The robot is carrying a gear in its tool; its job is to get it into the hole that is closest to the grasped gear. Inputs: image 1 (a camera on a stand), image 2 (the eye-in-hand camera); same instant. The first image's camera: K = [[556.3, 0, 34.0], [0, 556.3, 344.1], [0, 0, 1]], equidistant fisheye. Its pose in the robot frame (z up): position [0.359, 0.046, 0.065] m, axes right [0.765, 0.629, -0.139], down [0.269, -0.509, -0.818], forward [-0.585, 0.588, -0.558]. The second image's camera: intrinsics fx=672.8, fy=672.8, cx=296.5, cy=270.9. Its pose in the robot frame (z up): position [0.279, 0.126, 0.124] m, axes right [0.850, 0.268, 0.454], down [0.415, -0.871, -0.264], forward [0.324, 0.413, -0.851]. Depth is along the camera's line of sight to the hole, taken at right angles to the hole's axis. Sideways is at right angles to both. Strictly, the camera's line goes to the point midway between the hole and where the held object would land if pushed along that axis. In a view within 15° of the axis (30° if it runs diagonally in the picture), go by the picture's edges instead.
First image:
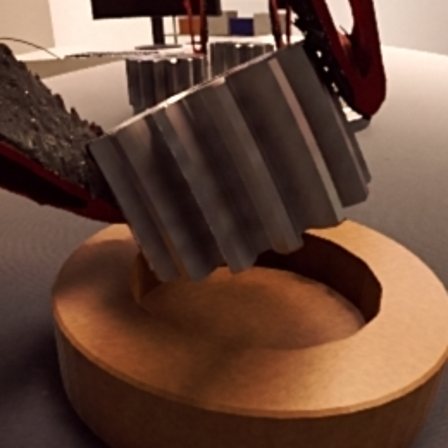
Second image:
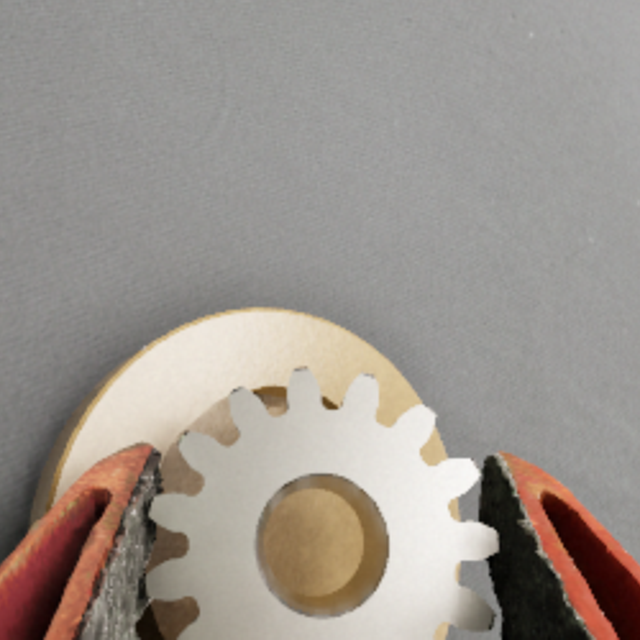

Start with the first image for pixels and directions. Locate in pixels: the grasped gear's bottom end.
(259, 221)
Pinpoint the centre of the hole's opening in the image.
(256, 273)
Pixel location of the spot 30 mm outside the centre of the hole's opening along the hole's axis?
(260, 110)
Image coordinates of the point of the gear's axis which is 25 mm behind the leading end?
(195, 89)
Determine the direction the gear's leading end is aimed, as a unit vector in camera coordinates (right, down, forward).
[0.50, 0.82, 0.28]
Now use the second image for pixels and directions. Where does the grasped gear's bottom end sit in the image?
(313, 540)
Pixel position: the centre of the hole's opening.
(282, 530)
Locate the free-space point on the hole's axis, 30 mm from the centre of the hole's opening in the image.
(384, 545)
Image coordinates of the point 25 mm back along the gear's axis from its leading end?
(322, 543)
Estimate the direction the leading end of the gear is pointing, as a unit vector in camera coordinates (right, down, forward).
[-0.02, 0.36, 0.93]
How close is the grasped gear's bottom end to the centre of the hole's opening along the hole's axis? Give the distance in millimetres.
10.6 mm
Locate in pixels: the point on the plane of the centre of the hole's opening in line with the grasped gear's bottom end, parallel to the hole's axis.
(283, 535)
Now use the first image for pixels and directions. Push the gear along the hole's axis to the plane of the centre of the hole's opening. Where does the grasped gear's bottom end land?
(256, 275)
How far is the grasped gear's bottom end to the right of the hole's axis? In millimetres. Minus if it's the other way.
0.1
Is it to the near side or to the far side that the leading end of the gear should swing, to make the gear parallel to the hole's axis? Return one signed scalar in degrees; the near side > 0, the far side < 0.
-5
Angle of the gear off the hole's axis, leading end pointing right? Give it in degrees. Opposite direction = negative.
26
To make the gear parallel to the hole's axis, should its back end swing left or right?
Right
